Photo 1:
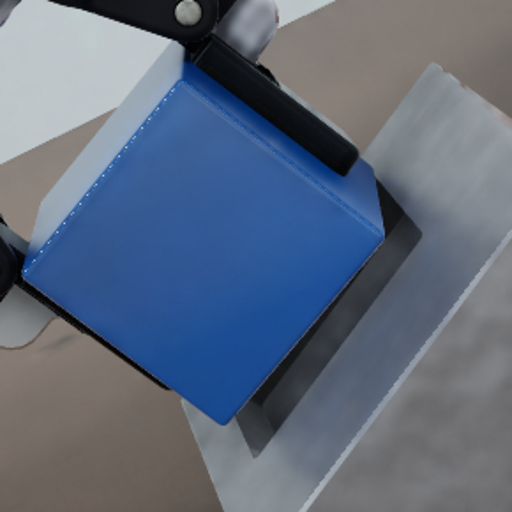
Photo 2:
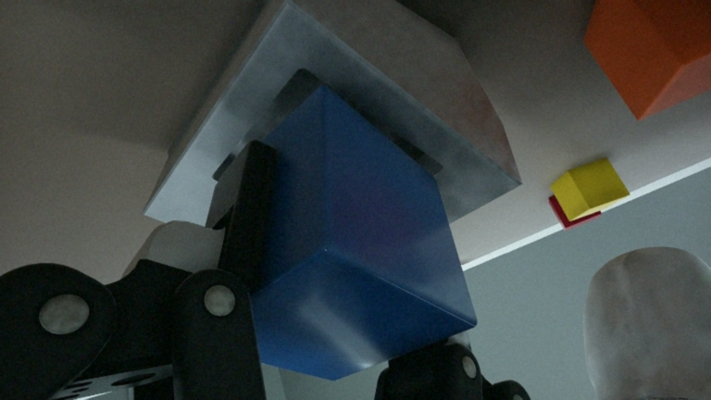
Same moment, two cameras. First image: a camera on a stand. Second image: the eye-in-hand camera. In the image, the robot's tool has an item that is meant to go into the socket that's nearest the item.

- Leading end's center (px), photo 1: (303, 295)
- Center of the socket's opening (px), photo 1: (314, 308)
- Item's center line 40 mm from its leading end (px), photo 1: (142, 172)
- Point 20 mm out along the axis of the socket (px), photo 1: (233, 253)
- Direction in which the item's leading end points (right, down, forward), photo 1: [0.78, 0.60, 0.19]
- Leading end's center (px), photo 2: (327, 180)
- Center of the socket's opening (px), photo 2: (324, 172)
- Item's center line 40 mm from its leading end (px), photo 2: (330, 298)
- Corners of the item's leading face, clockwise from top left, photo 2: (213, 184), (323, 80), (437, 177), (330, 245)
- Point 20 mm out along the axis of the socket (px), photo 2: (319, 224)
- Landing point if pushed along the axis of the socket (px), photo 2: (328, 172)
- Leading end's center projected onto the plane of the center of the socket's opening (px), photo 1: (316, 304)
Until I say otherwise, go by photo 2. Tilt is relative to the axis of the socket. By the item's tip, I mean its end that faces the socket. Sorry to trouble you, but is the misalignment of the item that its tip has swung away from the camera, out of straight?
Yes
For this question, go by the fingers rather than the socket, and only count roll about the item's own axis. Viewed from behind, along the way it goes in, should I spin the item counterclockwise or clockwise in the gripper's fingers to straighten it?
counterclockwise
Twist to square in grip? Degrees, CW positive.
-7°
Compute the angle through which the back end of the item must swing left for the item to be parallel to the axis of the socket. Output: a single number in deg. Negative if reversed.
5
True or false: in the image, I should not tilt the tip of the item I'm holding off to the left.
True
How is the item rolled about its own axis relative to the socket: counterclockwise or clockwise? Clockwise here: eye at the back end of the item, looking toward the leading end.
Clockwise
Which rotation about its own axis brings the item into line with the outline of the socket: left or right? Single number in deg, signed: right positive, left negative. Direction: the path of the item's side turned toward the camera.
-7
